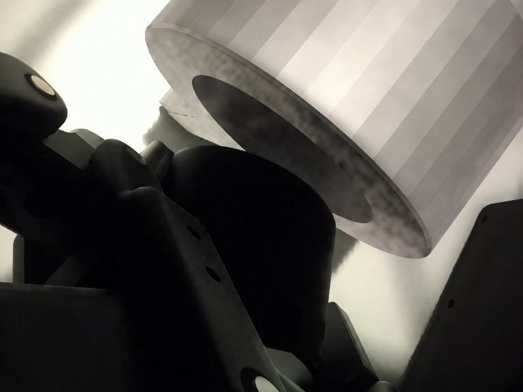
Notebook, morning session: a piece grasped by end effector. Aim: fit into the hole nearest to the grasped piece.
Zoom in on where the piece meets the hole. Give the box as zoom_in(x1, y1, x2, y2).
zoom_in(150, 70, 460, 380)
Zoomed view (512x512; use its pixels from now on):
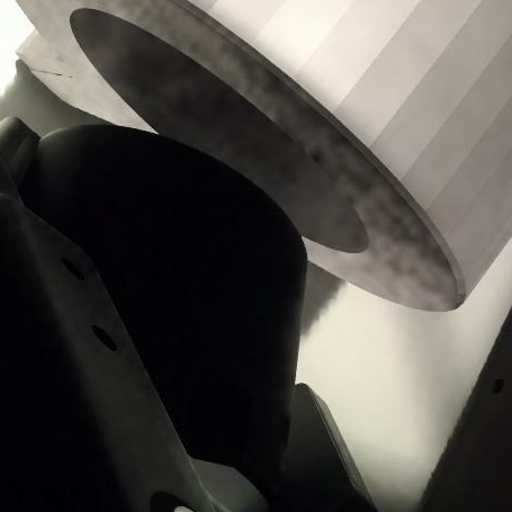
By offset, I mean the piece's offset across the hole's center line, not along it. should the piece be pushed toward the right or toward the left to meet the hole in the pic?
toward the left
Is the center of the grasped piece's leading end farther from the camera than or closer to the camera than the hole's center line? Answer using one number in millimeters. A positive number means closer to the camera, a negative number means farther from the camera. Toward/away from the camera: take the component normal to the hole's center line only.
-6
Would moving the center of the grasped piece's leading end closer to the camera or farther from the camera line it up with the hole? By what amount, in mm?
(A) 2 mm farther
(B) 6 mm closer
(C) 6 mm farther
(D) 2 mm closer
B
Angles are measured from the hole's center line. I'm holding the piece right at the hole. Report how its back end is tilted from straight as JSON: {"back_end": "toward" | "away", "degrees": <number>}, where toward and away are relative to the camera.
{"back_end": "toward", "degrees": 20}
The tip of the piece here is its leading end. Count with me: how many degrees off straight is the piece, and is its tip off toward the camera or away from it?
20 degrees, away from the camera.
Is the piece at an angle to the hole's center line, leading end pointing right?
No
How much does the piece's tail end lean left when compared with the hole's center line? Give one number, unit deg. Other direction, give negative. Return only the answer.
-12
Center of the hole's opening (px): x=214, y=137
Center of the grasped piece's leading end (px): x=167, y=215
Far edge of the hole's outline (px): x=194, y=164
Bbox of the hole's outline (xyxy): [69, 8, 368, 252]
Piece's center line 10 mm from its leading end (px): x=143, y=267
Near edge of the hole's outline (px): x=244, y=97
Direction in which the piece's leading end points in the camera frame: [0.37, -0.81, 0.45]
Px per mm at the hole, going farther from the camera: 1.4
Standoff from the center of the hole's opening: 13 mm
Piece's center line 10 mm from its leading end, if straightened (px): x=128, y=264
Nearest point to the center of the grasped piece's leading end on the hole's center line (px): x=161, y=204
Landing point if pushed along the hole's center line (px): x=218, y=151
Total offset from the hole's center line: 6 mm
